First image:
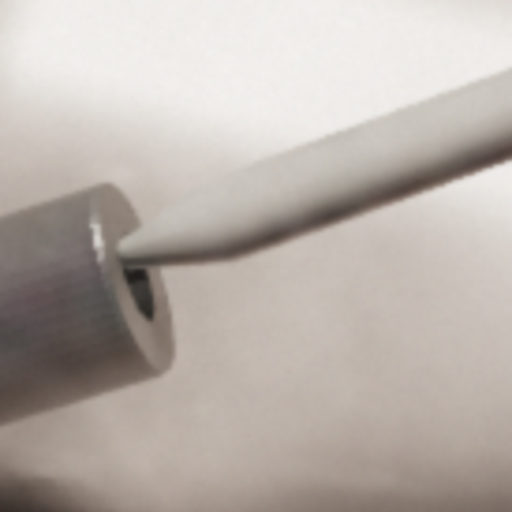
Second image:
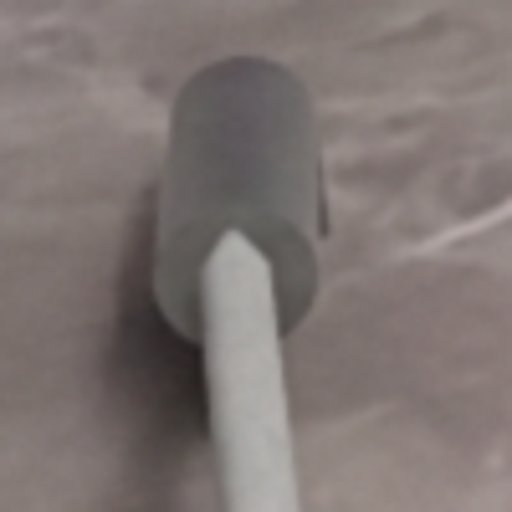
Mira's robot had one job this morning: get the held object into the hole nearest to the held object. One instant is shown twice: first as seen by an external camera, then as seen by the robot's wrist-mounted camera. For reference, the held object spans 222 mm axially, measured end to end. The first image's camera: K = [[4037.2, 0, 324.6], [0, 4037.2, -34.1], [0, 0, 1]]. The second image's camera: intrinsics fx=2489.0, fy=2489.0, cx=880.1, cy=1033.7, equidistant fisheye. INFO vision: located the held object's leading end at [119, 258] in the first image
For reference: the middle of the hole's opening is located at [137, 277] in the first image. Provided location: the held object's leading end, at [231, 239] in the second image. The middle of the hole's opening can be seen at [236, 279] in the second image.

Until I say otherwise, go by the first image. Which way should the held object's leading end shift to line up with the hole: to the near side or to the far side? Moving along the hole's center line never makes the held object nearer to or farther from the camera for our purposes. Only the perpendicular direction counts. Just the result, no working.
Far side
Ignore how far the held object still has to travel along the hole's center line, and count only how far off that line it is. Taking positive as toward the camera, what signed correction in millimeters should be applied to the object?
-3.8 mm
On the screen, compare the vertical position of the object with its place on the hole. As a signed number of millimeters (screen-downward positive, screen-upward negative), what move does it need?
+1.8 mm
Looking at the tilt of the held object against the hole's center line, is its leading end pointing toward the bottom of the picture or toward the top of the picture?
Down
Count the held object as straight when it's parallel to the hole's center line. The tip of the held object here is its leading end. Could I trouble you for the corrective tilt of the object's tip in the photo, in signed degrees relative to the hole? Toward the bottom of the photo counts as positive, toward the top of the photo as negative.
-2°
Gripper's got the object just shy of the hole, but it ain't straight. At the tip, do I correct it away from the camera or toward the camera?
Away
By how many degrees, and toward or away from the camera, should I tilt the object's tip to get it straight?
3 degrees, away from the camera.
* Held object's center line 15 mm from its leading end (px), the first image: [306, 189]
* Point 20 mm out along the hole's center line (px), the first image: [385, 198]
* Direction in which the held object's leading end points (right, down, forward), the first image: [-0.93, 0.35, 0.13]
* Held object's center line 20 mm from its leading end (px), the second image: [241, 347]
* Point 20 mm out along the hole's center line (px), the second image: [233, 386]
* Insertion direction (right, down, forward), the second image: [-0.20, -0.69, 0.69]
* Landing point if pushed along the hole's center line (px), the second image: [231, 238]
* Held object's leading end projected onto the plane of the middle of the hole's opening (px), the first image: [117, 258]
